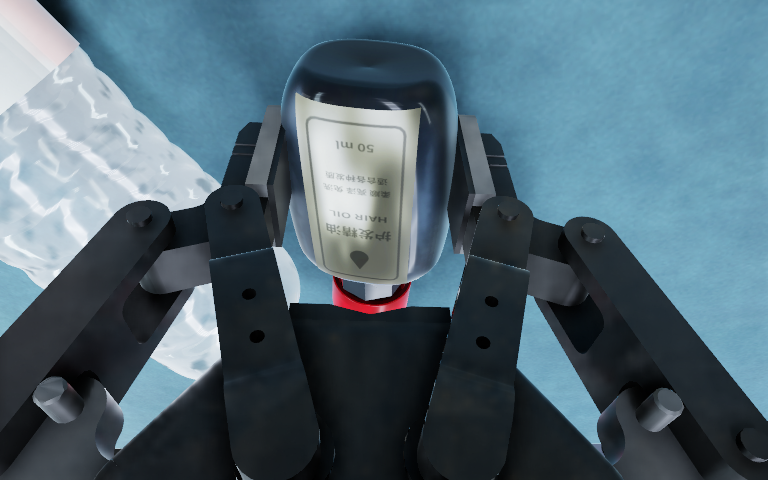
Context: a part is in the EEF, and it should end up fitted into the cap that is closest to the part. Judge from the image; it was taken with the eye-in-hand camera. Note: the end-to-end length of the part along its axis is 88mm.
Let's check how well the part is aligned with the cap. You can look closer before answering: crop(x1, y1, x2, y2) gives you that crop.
crop(190, 30, 540, 380)
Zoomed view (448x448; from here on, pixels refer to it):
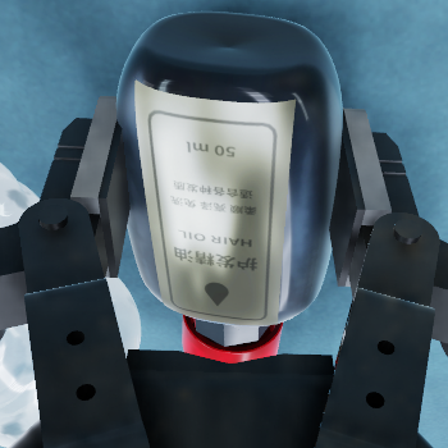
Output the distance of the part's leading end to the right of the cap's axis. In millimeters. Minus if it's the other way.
-0.2
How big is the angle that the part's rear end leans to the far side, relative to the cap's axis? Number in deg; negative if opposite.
-2
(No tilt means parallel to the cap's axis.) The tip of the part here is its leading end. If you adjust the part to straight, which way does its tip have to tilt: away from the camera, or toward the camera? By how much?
Toward the camera, 2 degrees
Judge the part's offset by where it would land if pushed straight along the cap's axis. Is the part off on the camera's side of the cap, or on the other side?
the camera's side
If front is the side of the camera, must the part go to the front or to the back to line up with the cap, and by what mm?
To the back, 1.9 mm.
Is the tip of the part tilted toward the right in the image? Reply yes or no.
yes
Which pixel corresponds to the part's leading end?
(232, 311)
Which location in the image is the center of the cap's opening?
(233, 310)
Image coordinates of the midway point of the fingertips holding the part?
(231, 147)
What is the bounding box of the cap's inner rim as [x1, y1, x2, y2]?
[188, 277, 277, 347]
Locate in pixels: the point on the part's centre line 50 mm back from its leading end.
(231, 187)
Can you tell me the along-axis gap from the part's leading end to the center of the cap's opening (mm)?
2.2 mm
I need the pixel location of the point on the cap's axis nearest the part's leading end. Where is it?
(234, 306)
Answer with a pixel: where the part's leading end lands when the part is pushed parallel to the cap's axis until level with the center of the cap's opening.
(232, 315)
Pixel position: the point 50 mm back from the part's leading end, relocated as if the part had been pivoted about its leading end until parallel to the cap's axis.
(246, 184)
